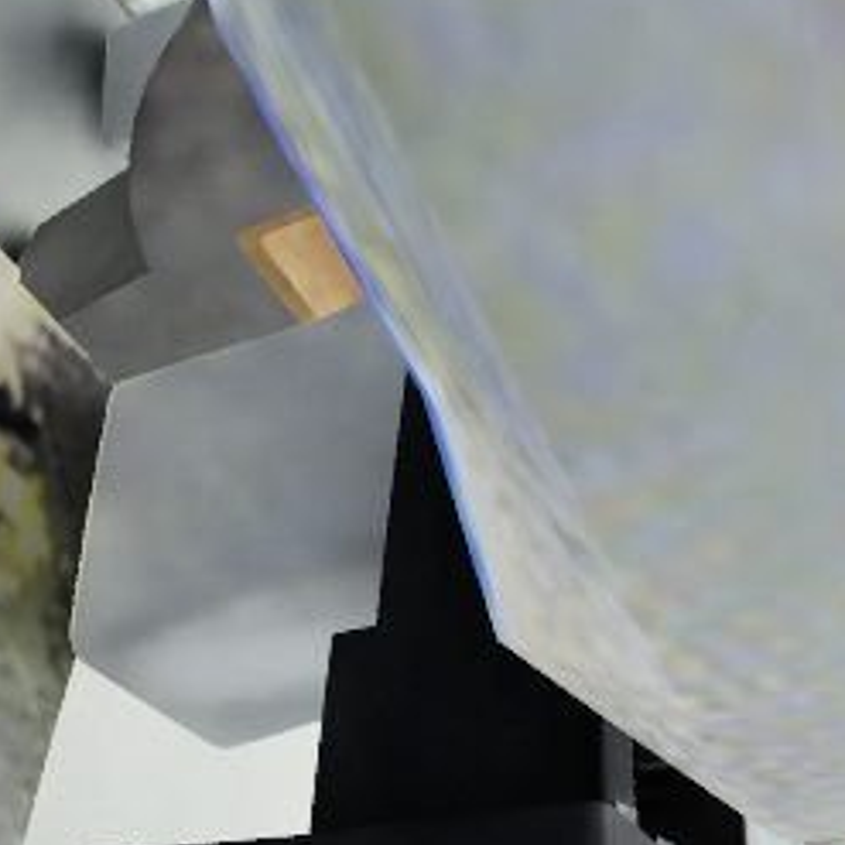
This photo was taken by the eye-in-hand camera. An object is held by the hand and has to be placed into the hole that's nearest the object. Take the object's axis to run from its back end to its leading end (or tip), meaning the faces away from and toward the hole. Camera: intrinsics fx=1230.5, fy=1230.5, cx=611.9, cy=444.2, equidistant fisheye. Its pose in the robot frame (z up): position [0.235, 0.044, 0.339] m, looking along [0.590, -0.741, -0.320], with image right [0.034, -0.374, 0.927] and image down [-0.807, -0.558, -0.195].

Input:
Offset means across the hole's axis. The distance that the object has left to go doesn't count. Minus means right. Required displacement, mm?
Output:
-13.8 mm
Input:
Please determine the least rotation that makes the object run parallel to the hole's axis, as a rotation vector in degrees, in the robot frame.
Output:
[0, -8, -5]
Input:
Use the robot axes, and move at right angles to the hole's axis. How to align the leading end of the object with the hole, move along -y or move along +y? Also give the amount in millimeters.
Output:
5.3 mm -y
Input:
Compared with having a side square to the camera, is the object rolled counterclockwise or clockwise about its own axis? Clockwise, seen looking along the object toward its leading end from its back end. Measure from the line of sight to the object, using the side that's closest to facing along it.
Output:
Counterclockwise
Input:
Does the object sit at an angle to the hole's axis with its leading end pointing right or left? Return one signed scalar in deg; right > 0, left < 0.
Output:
-9
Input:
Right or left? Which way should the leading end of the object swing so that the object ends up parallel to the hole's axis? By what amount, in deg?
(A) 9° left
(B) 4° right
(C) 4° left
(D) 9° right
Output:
D
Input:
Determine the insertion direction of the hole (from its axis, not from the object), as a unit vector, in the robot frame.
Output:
[1.00, -0.05, 0.00]
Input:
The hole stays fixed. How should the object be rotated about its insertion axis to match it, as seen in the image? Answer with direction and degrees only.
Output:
counterclockwise 3 degrees
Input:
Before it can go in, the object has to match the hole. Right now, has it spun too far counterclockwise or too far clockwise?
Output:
clockwise
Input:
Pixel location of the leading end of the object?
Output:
[374, 373]
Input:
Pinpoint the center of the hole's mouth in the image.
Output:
[503, 257]
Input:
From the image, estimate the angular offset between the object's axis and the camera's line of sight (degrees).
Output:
49
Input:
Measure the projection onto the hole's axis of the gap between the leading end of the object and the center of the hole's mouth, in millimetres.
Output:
22.6
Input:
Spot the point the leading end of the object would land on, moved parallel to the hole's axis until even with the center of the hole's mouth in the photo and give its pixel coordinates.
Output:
[404, 255]
